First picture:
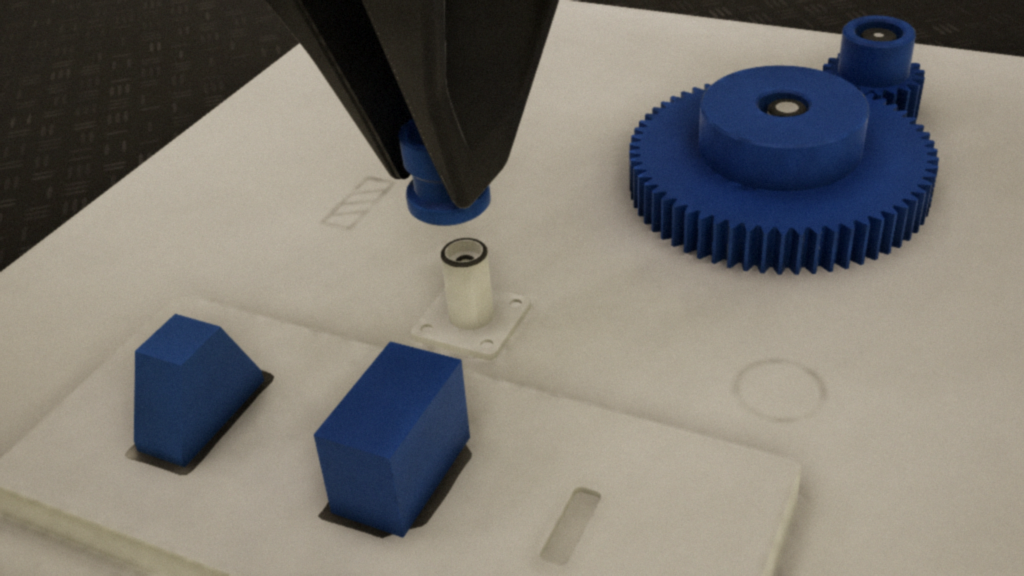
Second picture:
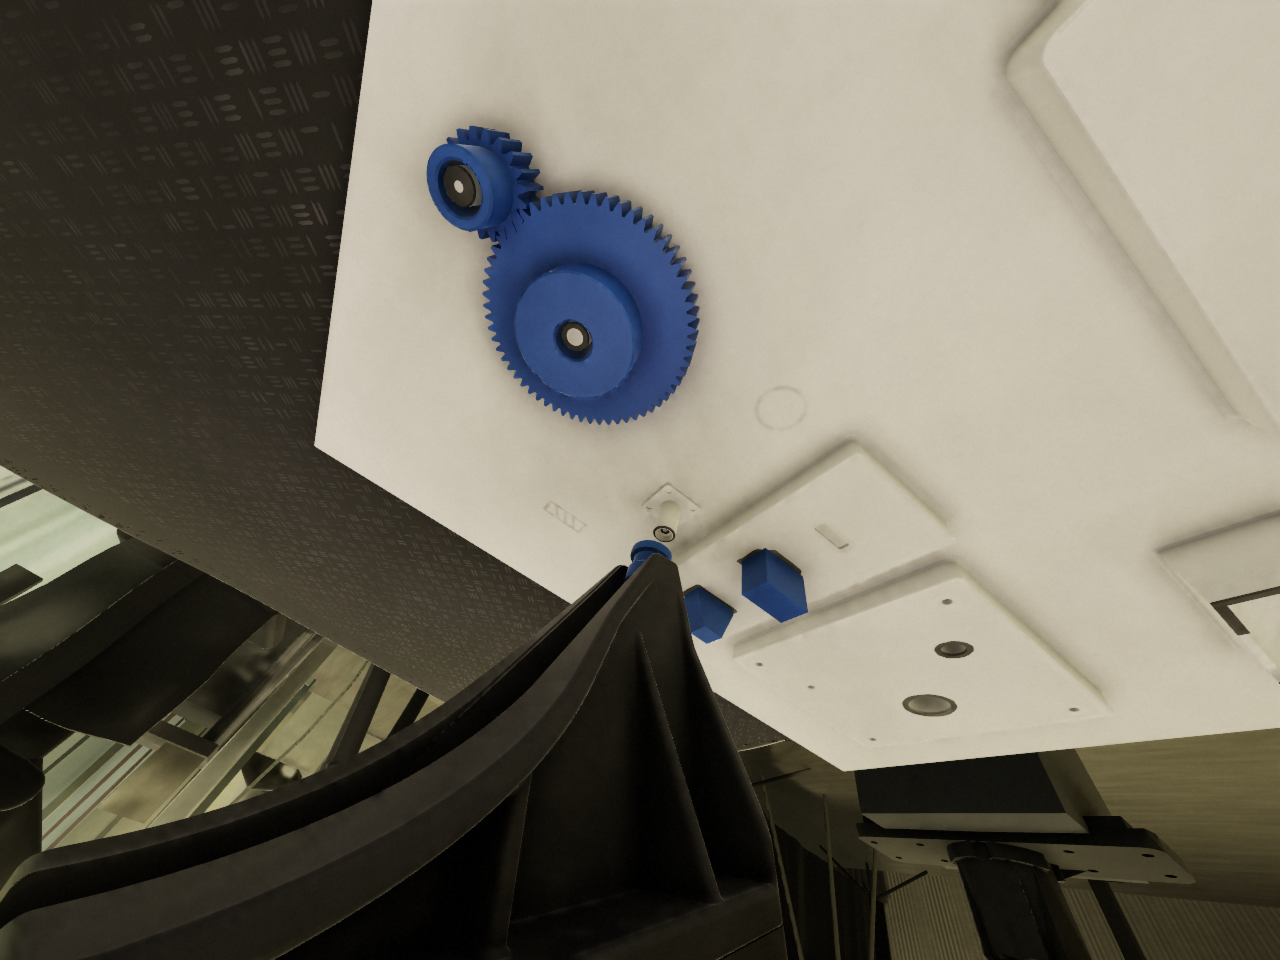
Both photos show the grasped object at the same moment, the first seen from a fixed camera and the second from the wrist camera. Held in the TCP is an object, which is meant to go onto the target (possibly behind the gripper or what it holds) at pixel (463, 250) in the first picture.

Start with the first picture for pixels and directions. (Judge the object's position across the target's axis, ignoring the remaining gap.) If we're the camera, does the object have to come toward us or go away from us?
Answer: toward us
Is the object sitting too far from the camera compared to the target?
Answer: Yes
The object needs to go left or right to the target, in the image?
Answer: Right
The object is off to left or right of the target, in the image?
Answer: Left
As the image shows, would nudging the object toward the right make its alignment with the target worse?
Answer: No
